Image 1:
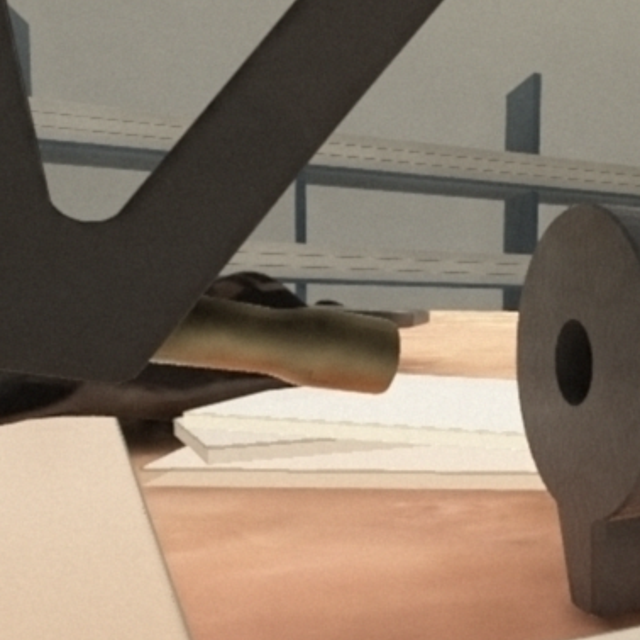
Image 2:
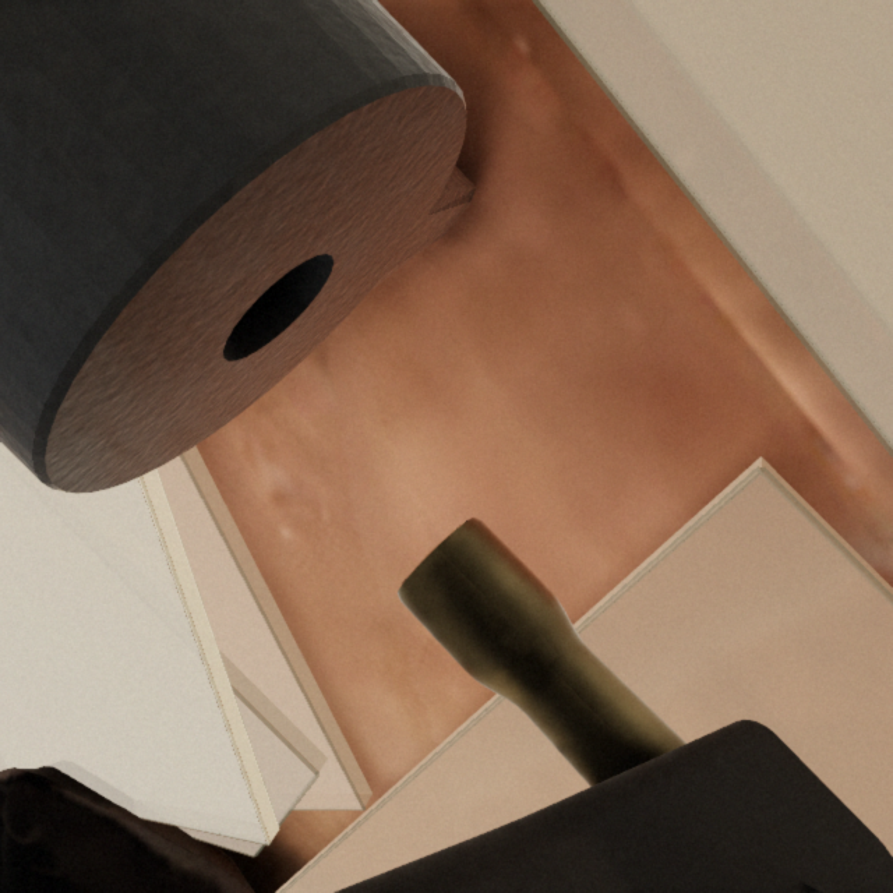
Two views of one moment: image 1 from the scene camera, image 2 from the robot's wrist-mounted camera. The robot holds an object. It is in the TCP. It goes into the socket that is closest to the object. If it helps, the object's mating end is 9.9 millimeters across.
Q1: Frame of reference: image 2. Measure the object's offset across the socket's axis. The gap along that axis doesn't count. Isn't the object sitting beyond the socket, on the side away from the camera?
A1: Yes
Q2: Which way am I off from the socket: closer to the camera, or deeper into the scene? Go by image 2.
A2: Deeper into the scene.
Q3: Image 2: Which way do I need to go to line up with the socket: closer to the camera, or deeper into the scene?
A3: Closer to the camera.
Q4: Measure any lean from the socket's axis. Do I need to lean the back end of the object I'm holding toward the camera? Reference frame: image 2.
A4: No.
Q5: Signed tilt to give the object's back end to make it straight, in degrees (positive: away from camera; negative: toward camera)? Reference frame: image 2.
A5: +13°
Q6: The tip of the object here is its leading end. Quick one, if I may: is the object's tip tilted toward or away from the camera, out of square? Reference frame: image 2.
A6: Away
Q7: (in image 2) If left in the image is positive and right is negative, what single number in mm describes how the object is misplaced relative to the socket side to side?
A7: +5 mm
